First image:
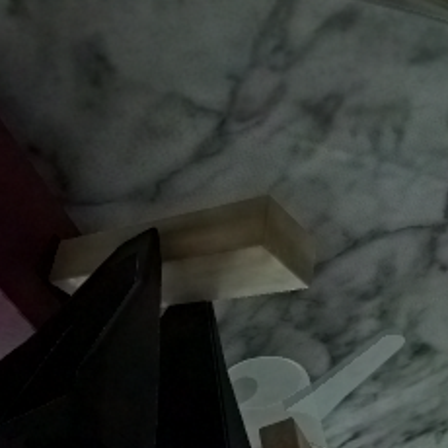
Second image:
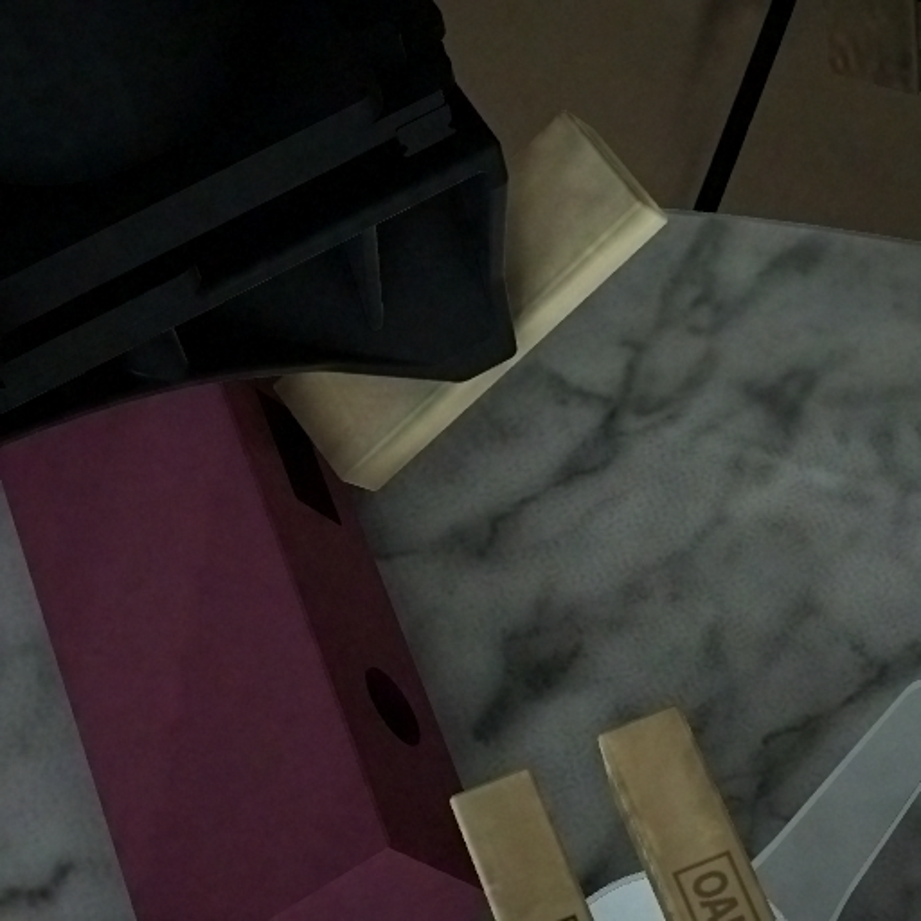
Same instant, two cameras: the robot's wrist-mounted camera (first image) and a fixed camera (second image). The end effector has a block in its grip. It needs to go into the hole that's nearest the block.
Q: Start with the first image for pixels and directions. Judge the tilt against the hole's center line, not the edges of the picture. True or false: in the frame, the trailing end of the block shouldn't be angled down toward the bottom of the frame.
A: False
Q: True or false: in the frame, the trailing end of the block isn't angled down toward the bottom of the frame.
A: True
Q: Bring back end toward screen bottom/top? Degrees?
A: Toward screen bottom, 4°
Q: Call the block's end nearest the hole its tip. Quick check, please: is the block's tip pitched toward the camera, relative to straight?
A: No
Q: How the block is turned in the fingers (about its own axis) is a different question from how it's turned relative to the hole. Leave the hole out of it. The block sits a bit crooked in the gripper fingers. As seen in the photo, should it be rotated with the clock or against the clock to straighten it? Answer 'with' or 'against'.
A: with
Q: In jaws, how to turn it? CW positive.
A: +14°
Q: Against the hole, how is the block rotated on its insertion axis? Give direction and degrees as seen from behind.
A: Anticlockwise 13°
